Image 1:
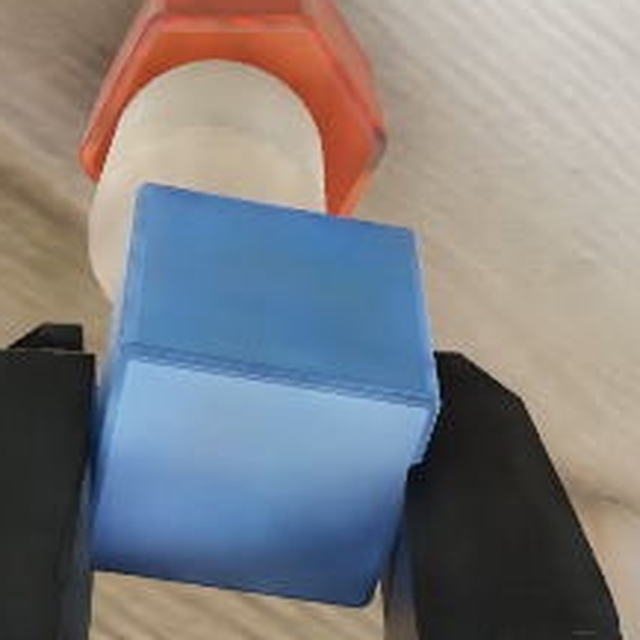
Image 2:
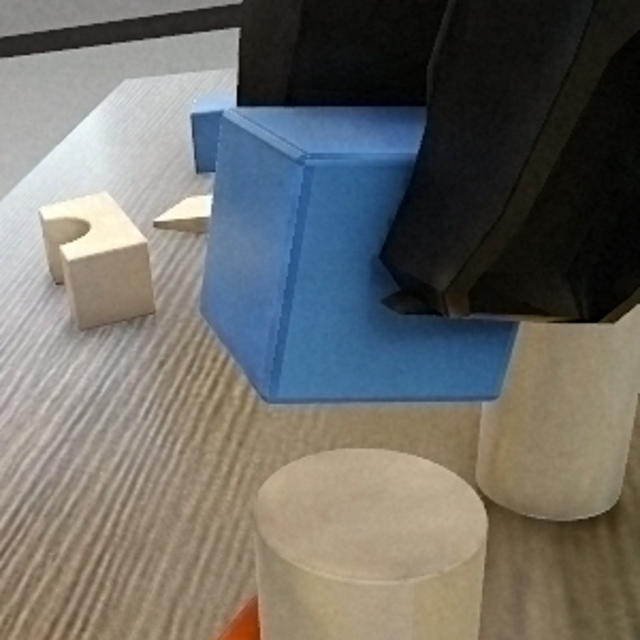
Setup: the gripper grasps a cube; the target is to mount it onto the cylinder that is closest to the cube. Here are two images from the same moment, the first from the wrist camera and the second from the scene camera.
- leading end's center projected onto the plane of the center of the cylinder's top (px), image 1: (254, 238)
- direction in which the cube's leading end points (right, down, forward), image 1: [0.00, -0.58, 0.81]
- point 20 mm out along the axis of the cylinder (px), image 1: (201, 308)

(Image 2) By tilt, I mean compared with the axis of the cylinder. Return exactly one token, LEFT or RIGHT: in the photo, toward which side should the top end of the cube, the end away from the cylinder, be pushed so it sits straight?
LEFT

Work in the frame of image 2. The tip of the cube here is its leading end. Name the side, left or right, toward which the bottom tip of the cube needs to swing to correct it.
right
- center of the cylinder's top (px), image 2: (364, 507)

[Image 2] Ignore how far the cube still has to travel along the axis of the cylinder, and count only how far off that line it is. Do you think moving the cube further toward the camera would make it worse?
No

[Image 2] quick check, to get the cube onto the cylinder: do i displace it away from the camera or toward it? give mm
toward the camera, 4 mm
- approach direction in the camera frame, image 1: [0.00, -0.39, 0.92]
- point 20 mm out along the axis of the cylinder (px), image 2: (363, 379)
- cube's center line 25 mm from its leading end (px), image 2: (369, 159)

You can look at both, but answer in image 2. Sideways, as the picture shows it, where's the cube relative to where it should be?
Too far left

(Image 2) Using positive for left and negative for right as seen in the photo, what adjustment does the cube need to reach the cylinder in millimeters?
-4 mm

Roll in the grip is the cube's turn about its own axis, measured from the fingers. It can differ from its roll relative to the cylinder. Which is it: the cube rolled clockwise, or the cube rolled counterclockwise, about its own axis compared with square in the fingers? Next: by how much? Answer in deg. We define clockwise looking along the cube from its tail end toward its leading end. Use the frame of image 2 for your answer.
clockwise, 9°
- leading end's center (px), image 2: (333, 353)

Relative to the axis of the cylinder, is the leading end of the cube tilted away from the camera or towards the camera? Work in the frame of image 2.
towards
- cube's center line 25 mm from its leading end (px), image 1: (252, 463)
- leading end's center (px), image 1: (253, 309)
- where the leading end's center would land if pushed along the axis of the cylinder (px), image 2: (336, 486)
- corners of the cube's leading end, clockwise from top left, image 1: (138, 176), (419, 225), (356, 427), (97, 386)
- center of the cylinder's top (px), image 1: (207, 242)
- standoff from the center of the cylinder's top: 21 mm

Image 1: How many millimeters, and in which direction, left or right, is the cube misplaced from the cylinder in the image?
6 mm, right
